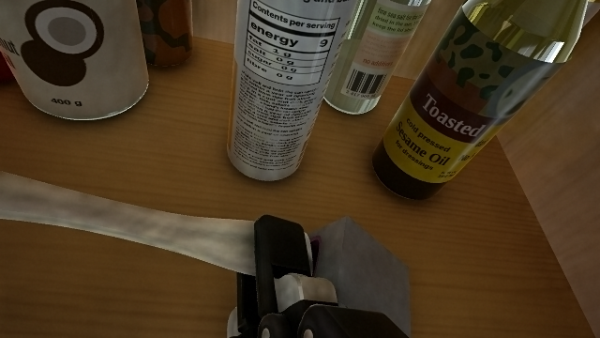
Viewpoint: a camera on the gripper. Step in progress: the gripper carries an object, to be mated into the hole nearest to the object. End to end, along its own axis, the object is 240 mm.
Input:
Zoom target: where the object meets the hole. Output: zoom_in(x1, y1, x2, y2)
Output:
zoom_in(90, 88, 340, 338)
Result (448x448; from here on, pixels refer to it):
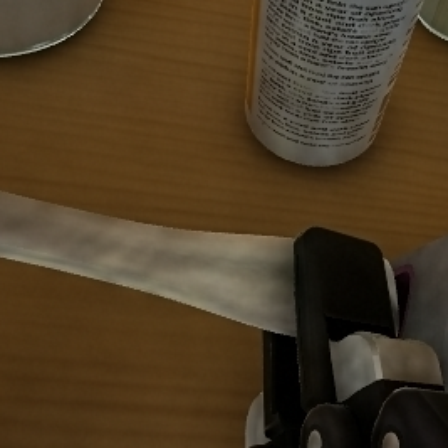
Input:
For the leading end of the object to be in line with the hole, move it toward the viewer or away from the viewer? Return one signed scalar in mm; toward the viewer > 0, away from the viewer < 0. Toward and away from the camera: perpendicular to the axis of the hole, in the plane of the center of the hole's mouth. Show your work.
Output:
Leading end at (388, 302), hole at (392, 310)
Gap along the axis ≈ 5.6 mm
Pushed straight in, it lands at (404, 313)
Its miss has a component of 11.7 px toward the viewer
Scale that way ≈ 2.2 px/mm
Offset = 11.7 / 2.2 = 5.3 mm
=> -5.3
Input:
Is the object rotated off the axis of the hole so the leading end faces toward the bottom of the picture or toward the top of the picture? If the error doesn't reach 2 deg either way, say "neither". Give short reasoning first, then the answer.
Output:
Leading end at (388, 302)
50 mm back along its center line: (191, 272)
If it were straight, that would be at (223, 181)
The difference has a component of 90.4 px toward the bottom of the picture
At about 5.11 px/mm, that's 90.4 / 5.11 = 17.7 mm
Its tail end leans asin(17.7 / 50) = 21° that way, so its leading end points toward the top of the picture
=> up
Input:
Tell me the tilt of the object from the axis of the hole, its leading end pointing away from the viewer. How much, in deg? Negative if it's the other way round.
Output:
11
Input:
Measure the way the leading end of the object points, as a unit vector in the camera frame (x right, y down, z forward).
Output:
[0.78, 0.26, 0.56]
